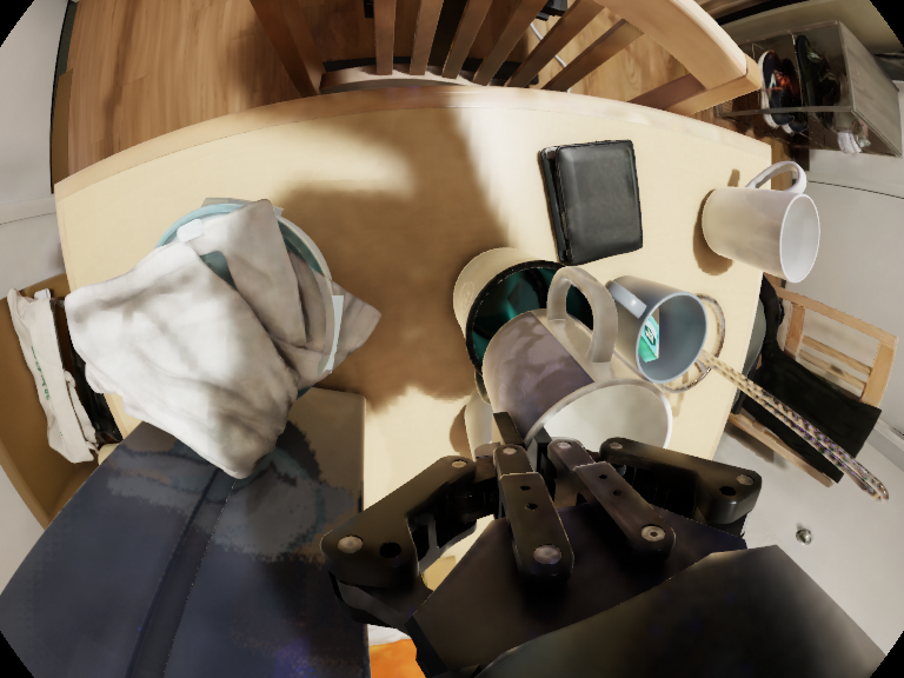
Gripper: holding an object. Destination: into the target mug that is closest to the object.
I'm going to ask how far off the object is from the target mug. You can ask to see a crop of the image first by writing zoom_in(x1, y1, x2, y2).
zoom_in(350, 220, 630, 500)
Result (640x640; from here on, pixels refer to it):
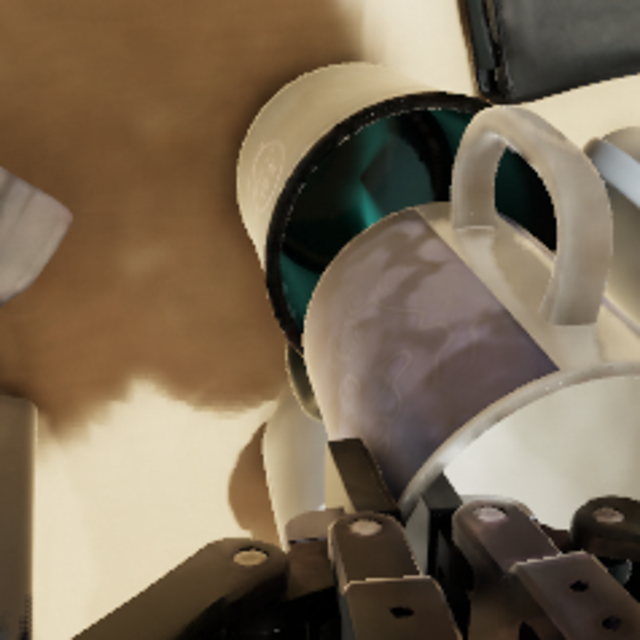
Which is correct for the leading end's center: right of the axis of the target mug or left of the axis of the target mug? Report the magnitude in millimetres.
9.8 mm left
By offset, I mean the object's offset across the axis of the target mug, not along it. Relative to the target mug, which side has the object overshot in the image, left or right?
Left
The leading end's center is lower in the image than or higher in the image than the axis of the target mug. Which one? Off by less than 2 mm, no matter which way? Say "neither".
lower
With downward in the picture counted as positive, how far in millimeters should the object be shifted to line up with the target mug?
-8.5 mm
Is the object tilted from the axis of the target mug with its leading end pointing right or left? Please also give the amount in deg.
3° right
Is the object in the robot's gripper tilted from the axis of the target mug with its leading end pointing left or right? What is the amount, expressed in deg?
3° right
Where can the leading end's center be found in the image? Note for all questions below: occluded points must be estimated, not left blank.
[433, 328]
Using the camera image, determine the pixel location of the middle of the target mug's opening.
[427, 255]
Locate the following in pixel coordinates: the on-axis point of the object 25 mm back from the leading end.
[462, 371]
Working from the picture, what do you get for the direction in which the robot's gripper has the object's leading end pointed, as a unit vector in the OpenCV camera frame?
[-0.09, -0.38, 0.92]
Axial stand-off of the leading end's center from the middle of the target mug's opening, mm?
33.7 mm
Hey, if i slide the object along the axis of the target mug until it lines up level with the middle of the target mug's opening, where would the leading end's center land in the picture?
[396, 282]
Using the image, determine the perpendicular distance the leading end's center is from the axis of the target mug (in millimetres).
13.0
